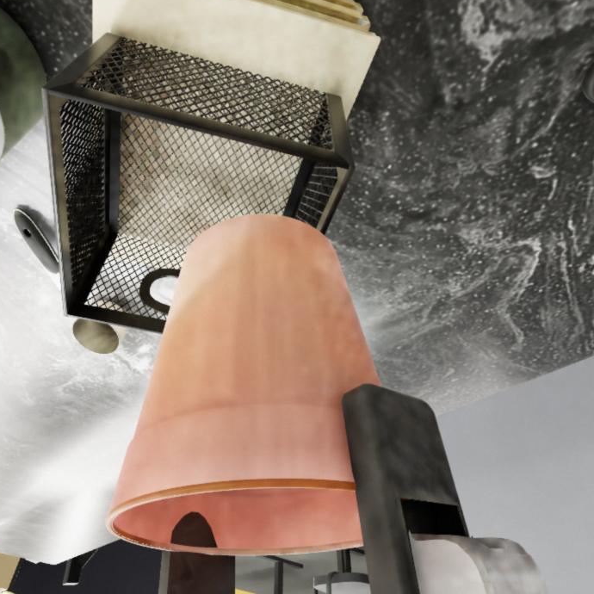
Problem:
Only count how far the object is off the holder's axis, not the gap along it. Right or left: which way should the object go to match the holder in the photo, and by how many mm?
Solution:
Left, 29.7 mm
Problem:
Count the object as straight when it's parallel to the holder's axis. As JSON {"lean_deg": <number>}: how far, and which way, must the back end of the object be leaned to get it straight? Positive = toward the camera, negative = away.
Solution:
{"lean_deg": 4}
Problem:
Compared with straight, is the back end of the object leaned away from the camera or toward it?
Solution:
Away from the camera
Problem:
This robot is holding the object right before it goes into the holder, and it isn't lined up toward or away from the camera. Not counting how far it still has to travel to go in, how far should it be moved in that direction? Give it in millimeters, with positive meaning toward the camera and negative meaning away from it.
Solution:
-6.9 mm
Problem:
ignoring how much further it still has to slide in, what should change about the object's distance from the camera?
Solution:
make it farther
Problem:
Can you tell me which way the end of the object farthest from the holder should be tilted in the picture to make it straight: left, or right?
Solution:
Left
